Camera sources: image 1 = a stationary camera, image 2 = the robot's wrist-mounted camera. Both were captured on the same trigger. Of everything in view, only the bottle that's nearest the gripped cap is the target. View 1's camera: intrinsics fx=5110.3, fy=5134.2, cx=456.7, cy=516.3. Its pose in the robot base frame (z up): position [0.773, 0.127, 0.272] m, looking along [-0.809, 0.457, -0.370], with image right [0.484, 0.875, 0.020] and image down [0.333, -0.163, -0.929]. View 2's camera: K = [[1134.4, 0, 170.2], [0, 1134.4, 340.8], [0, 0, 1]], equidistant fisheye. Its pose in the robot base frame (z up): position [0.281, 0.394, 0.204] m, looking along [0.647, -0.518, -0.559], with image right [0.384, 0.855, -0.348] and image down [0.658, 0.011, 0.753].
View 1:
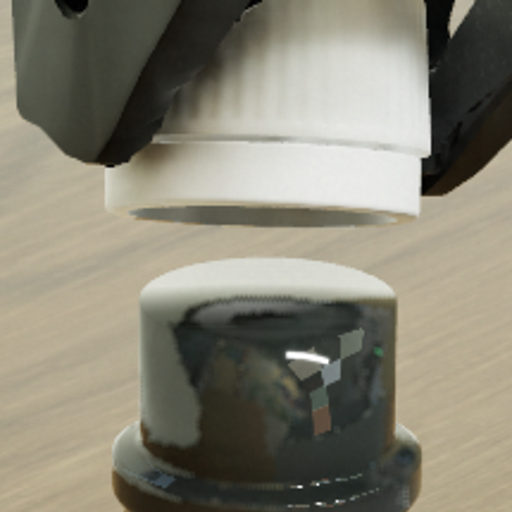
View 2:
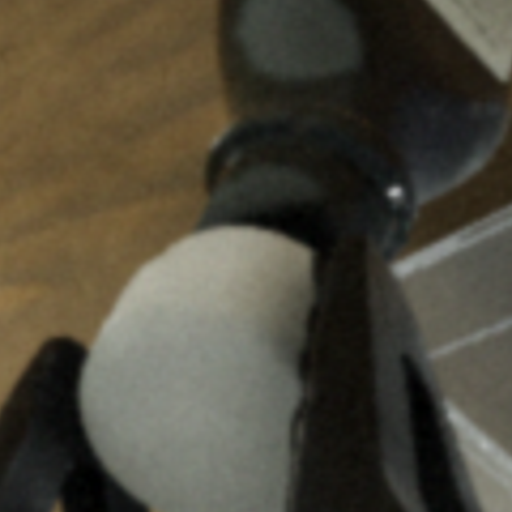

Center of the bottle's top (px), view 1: [268, 299]
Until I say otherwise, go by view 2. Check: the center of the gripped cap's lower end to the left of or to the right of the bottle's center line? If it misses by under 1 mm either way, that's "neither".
neither
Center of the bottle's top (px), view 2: [274, 282]
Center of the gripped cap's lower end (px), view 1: [262, 217]
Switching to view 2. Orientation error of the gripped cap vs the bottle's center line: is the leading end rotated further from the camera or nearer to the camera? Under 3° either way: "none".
Further
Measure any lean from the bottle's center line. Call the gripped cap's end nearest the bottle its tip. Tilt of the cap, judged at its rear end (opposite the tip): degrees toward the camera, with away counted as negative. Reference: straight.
23°
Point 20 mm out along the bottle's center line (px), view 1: [269, 91]
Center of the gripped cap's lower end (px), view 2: [248, 333]
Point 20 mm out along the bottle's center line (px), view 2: [222, 407]
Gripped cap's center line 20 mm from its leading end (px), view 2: [206, 421]
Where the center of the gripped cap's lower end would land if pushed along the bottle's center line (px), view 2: [268, 285]
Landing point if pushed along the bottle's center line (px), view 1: [261, 301]
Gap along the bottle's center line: 8.2 mm
